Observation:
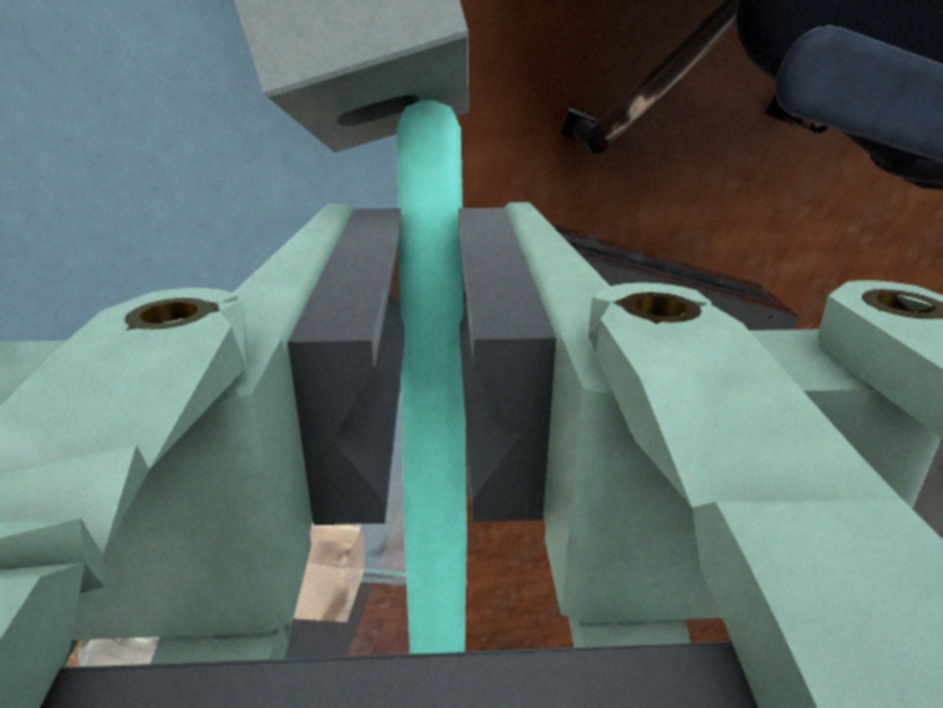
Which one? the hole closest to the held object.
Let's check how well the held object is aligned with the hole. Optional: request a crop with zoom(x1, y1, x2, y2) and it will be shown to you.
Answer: zoom(280, 70, 580, 370)
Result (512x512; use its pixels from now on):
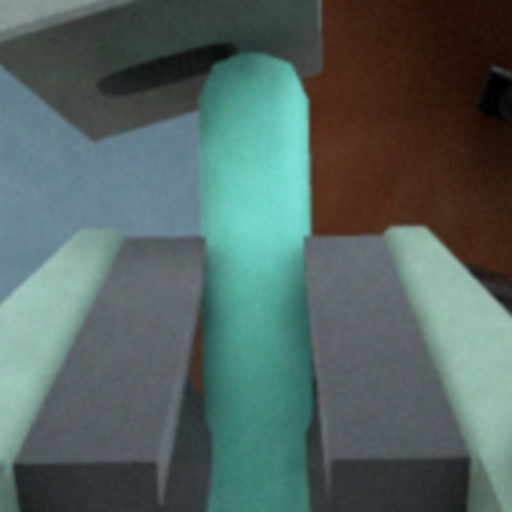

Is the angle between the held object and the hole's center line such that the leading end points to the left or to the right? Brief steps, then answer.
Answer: Leading end at [253, 56]
30 mm back along its center line: [257, 373]
If it were straight, that would be at [339, 361]
The difference has a component of 82.4 px to the left
At about 10.1 px/mm, that's 82.4 / 10.1 = 8.2 mm
Its back end leans asin(8.2 / 30) = 16° that way, so its leading end points to the right
Final answer: right

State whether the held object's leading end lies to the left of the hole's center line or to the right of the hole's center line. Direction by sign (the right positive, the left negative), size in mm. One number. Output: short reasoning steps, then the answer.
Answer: Leading end at [253, 56], hole at [167, 70]
Gap along the axis ≈ 0.9 mm
Pushed straight in, it lands at [250, 46]
Its miss has a component of 85.9 px to the right
Scale that way ≈ 10.52 px/mm
Offset = 85.9 / 10.52 = 8.2 mm
Final answer: +8.2
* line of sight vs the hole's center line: 75°
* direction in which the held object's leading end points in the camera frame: [0.00, -0.99, -0.14]
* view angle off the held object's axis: 76°
